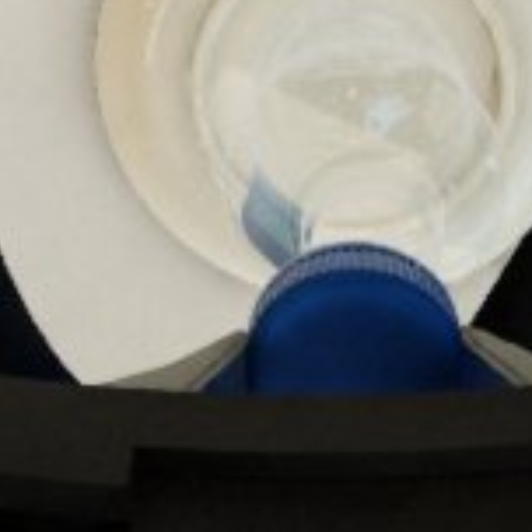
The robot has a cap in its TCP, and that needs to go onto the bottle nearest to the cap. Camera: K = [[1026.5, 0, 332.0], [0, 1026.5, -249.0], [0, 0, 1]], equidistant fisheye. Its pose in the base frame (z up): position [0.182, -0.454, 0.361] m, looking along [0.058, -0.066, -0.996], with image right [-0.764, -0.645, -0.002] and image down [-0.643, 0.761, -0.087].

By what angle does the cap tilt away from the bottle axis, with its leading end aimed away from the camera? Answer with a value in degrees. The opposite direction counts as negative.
8.3
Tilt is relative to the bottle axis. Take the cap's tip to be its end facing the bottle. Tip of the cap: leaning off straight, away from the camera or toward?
Away
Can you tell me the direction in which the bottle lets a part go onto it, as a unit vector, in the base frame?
[0.00, 0.00, -1.00]
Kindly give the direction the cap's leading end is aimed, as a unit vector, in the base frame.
[-0.11, 0.09, -0.99]
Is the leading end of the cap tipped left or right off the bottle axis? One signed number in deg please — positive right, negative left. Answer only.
1.1
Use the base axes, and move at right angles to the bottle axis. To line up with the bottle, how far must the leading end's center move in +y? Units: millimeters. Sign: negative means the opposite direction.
-1.9
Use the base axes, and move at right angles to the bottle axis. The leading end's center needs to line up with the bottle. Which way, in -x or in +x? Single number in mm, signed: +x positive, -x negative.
-3.5
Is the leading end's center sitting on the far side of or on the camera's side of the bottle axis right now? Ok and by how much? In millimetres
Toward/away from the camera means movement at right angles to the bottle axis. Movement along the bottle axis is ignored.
1.1 mm to the camera's side
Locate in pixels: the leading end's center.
(354, 336)
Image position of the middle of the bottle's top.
(372, 256)
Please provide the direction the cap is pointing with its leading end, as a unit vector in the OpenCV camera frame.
[0.03, 0.23, 0.97]
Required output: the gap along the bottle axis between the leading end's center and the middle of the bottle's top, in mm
34.7
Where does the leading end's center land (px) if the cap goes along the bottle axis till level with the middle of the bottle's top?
(351, 252)
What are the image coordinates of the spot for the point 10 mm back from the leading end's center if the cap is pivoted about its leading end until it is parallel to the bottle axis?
(355, 367)
